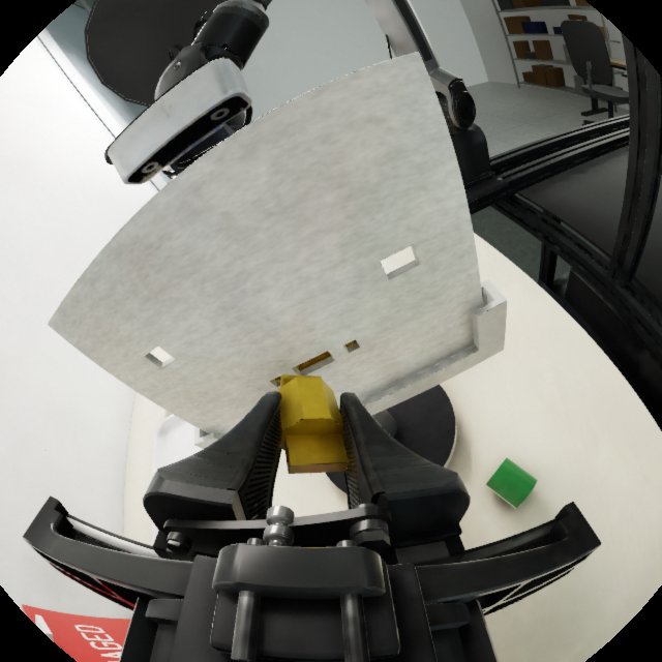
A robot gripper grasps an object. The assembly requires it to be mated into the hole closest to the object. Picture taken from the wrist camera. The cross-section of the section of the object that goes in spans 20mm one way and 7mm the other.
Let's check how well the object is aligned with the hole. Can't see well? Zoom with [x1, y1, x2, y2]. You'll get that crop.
[240, 330, 440, 530]
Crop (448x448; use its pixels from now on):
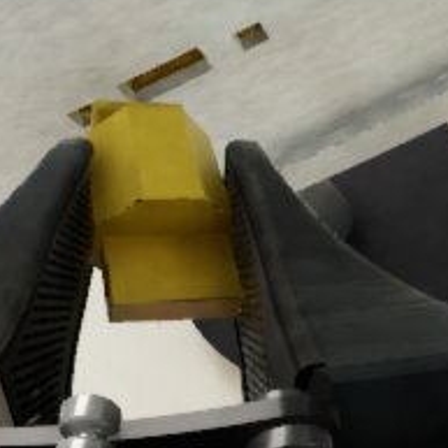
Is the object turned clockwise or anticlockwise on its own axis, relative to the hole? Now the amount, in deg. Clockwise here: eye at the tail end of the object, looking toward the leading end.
40.5° clockwise
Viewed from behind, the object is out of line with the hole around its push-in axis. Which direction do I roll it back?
Counterclockwise
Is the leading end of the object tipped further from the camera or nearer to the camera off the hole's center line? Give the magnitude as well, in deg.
13.7° further
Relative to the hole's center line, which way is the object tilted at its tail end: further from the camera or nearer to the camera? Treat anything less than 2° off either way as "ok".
nearer
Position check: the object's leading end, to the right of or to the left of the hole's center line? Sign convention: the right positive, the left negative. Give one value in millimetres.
-8
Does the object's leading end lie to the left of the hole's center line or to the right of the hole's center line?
left
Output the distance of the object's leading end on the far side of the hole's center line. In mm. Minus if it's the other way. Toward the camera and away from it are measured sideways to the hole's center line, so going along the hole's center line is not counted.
-6
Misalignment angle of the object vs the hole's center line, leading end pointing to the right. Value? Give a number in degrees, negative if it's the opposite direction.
-1.7
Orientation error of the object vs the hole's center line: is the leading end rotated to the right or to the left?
left
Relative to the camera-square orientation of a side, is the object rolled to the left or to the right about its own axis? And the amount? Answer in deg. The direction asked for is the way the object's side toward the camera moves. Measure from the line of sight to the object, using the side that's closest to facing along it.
15.9° right
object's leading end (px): (136, 112)
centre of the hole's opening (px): (165, 78)
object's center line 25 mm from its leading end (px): (152, 192)
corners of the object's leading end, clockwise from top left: (92, 97), (183, 101), (178, 125), (90, 122)
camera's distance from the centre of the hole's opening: 15.5 cm
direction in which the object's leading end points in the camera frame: [-0.20, -0.48, 0.85]
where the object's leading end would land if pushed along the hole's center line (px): (130, 69)
